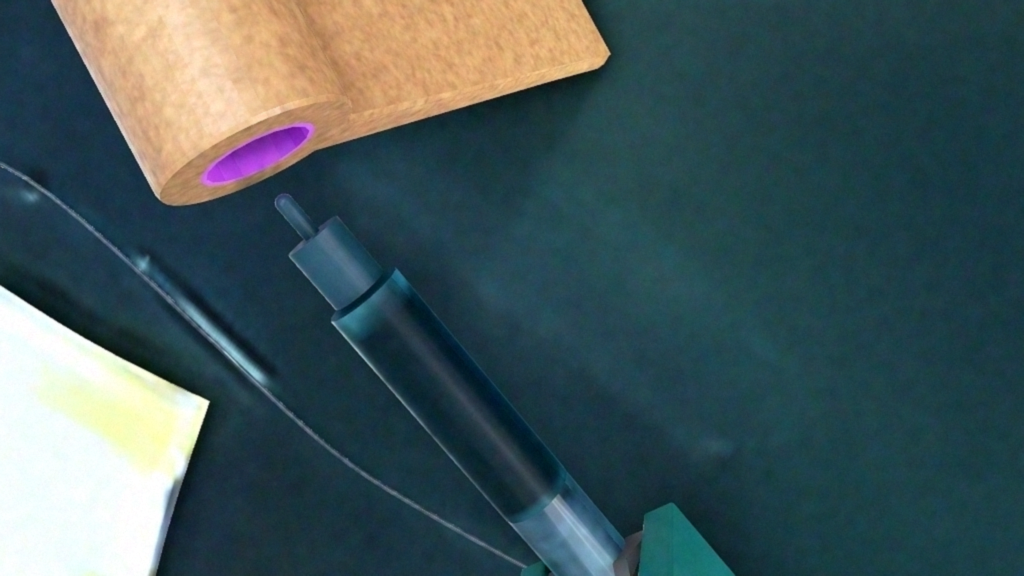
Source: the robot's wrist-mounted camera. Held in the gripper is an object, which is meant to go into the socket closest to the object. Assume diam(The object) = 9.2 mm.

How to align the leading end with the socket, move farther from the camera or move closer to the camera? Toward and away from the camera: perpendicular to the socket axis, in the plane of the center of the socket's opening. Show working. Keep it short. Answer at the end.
Leading end at (278,195), socket at (258,154)
Gap along the axis ≈ 4.3 mm
Pushed straight in, it lands at (259,160)
Its miss has a component of 4.9 px farther from the camera
Scale that way ≈ 2.43 px/mm
Offset = 4.9 / 2.43 = 2.0 mm
=> closer
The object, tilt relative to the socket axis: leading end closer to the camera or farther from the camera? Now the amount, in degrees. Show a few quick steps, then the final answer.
If it were straight, the object would be seen about 78° from end-on
It's seen about 92° from end-on
Its back end leans 92 - 78 = 14° farther from the camera, so its leading end points closer to the camera
=> 14° closer
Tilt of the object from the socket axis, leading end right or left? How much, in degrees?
13° left
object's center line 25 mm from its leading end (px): (426,367)
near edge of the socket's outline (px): (251,141)
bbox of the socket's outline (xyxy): [206, 126, 309, 182]
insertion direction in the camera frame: [-0.48, -0.88, 0.02]
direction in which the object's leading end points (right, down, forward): [-0.61, -0.75, -0.26]
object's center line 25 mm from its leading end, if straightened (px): (389,402)
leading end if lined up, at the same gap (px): (278,190)
